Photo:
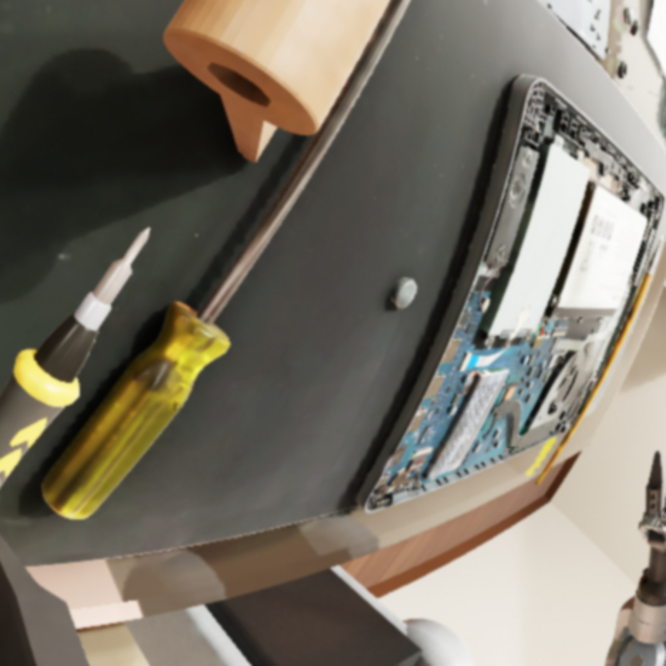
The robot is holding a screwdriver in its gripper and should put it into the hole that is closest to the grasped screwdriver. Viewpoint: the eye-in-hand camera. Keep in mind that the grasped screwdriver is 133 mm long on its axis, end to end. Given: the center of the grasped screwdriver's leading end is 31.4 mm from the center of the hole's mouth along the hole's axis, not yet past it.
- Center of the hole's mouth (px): (238, 84)
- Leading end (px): (149, 227)
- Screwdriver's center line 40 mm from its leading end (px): (37, 391)
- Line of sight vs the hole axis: 76 deg
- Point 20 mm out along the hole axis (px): (182, 175)
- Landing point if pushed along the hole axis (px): (237, 86)
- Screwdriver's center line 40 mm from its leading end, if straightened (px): (37, 394)
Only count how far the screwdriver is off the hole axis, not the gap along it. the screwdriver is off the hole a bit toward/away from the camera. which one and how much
away, 1.8 mm
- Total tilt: 2 deg
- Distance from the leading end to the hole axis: 1.8 mm
